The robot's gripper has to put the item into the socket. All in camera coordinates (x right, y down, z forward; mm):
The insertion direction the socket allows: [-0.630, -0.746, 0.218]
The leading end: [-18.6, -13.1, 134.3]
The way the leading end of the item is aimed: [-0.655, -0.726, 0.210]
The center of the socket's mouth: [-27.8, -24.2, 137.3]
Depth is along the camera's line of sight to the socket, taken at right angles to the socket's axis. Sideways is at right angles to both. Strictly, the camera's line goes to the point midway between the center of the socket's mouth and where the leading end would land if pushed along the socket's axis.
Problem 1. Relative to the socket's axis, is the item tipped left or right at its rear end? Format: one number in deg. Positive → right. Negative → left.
2
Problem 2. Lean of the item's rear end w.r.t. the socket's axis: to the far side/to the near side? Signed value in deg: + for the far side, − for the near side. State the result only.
0
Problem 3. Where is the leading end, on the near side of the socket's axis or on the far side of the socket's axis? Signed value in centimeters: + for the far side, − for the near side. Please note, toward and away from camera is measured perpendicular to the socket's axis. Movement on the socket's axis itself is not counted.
0.0
